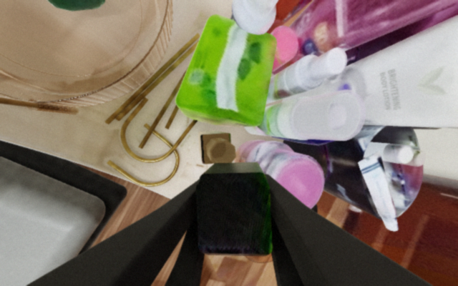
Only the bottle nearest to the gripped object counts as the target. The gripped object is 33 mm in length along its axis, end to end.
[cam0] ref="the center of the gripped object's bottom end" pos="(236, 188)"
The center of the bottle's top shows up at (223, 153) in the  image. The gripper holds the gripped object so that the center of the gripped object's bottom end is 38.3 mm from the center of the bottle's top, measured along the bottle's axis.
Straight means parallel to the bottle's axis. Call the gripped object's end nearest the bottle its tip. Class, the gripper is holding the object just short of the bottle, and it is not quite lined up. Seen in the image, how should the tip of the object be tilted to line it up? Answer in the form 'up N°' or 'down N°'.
up 6°
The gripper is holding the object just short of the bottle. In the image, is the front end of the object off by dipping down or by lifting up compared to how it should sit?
down
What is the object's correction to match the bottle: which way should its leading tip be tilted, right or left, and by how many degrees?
Left, 20 degrees
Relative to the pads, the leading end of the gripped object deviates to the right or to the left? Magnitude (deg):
1° left
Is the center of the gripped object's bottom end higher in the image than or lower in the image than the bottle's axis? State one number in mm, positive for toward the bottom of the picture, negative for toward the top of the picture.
14.1
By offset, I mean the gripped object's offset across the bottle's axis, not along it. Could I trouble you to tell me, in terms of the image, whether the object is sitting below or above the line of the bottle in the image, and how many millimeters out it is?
Below, 14.1 mm
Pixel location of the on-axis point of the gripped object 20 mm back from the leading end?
(234, 202)
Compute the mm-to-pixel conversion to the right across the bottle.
1.2
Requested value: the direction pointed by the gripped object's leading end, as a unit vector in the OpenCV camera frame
[0.09, 0.00, 1.00]
